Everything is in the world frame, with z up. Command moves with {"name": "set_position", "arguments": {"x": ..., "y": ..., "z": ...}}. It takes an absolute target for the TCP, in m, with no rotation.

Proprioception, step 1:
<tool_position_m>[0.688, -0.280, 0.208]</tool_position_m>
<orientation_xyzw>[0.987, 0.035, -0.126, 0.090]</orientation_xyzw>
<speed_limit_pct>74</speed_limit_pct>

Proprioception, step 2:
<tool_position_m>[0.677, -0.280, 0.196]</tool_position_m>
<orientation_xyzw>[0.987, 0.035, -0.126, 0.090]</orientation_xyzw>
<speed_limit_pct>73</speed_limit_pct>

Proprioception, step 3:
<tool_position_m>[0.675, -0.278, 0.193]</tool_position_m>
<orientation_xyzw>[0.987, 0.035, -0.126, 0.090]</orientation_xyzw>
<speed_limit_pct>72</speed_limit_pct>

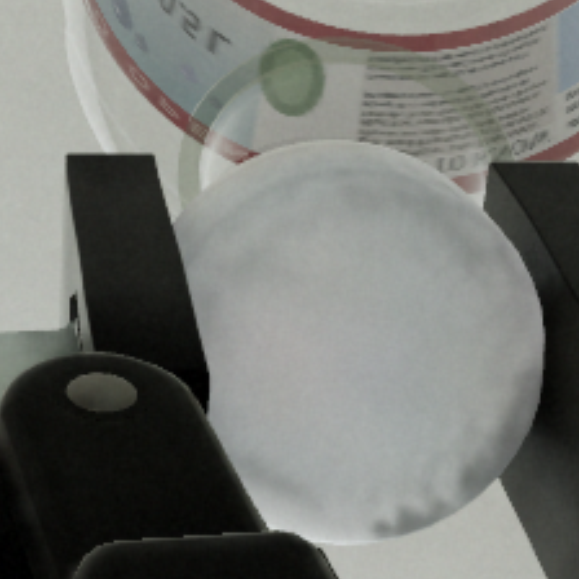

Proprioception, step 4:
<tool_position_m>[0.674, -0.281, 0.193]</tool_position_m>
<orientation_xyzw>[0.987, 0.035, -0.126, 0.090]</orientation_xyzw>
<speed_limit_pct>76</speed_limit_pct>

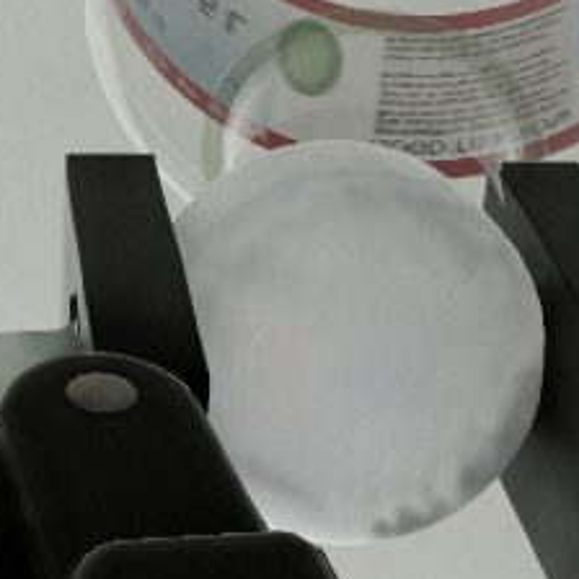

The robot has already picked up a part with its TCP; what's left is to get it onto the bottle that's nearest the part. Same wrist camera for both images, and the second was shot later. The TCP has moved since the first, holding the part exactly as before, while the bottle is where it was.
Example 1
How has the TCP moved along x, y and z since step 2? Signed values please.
[-0.003, -0.001, -0.003]
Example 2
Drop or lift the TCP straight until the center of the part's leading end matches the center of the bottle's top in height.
{"name": "set_position", "arguments": {"x": 0.674, "y": -0.281, "z": 0.185}}
